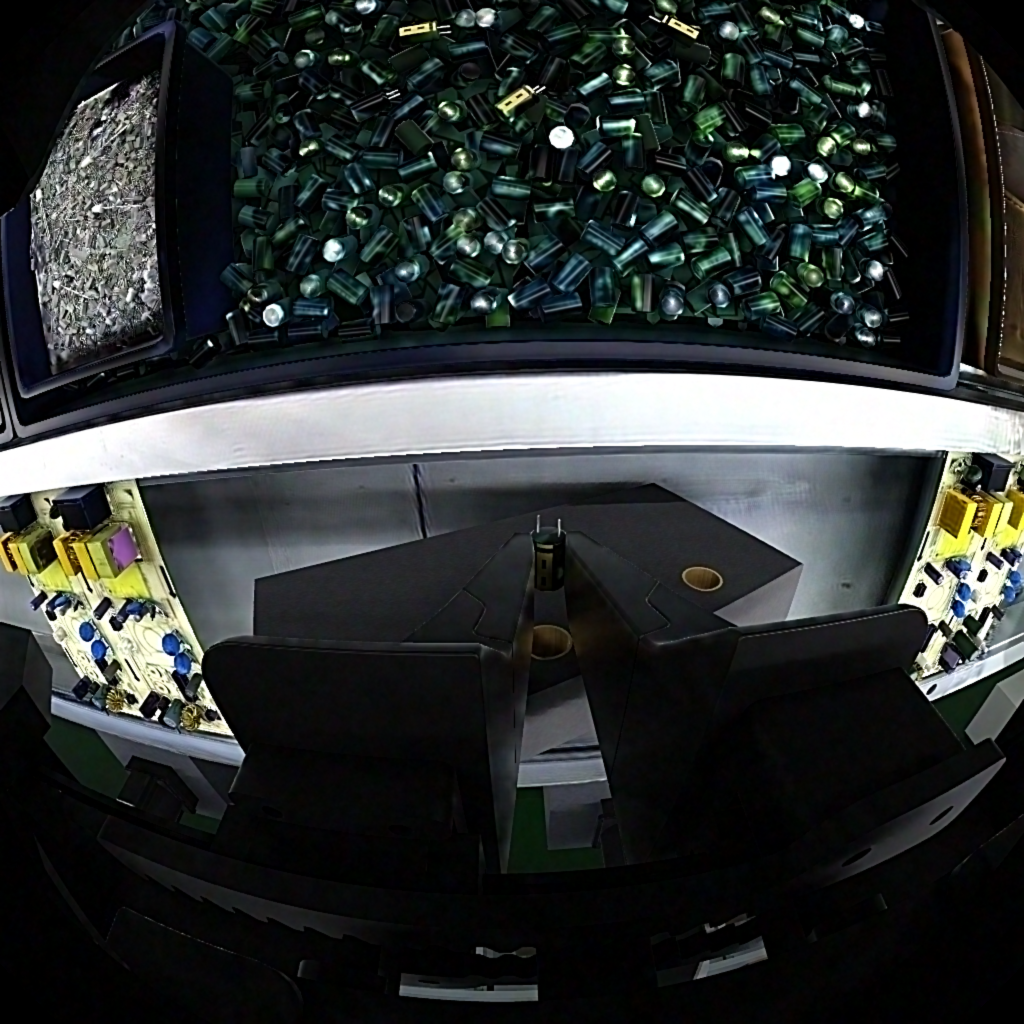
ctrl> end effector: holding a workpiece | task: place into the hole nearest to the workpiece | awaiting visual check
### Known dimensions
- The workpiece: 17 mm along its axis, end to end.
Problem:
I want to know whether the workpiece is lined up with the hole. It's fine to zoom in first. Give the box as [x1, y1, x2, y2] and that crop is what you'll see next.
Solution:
[440, 470, 690, 720]
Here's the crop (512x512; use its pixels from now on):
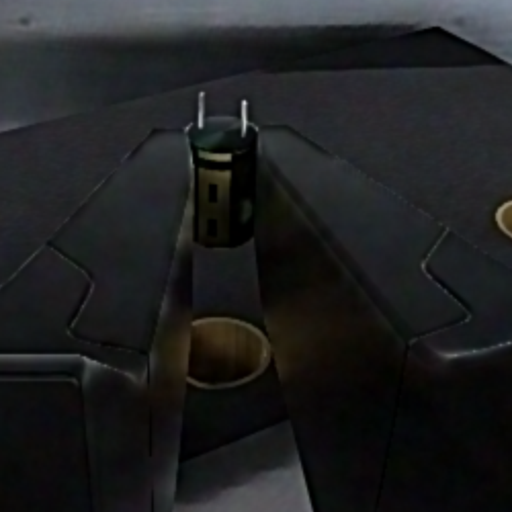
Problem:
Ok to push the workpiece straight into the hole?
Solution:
Not yet. Move the workpiece 4.5 mm nearer to the camera. Then guide it straight in.
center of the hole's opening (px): [218, 351]
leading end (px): [220, 231]
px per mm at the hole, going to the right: 8.2
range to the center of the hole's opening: 11.8 cm
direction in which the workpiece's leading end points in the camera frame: [0.02, 0.90, 0.43]
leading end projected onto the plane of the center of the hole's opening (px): [218, 328]
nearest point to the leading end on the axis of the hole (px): [220, 253]
